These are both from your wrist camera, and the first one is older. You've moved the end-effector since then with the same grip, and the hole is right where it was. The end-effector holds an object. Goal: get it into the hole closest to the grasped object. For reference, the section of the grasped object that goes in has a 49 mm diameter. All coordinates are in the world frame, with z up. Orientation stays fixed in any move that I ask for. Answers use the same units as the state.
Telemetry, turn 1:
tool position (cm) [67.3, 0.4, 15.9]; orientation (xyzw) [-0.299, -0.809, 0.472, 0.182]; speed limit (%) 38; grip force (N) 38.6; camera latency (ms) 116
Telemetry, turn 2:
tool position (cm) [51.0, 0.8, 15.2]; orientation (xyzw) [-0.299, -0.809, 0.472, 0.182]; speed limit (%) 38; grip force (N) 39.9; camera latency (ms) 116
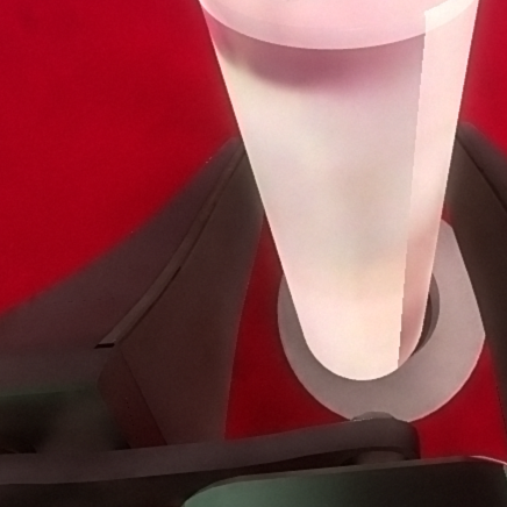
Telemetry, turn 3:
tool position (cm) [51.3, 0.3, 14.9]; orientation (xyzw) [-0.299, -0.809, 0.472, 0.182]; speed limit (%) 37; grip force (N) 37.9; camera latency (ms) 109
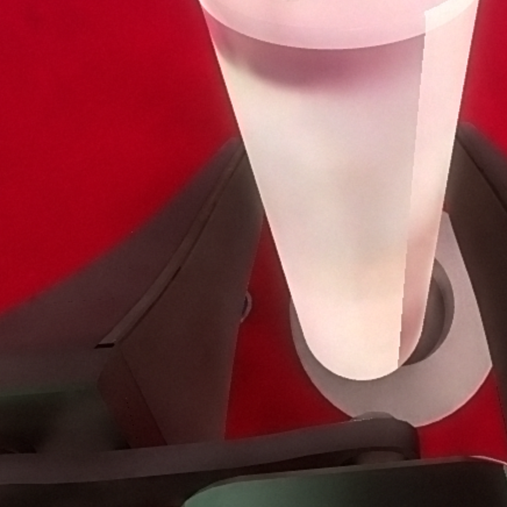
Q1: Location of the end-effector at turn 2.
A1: [51.0, 0.8, 15.2]
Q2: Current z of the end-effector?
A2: 14.9
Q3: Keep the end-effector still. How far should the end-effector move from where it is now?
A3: [0.0, 0.0, 0.0]
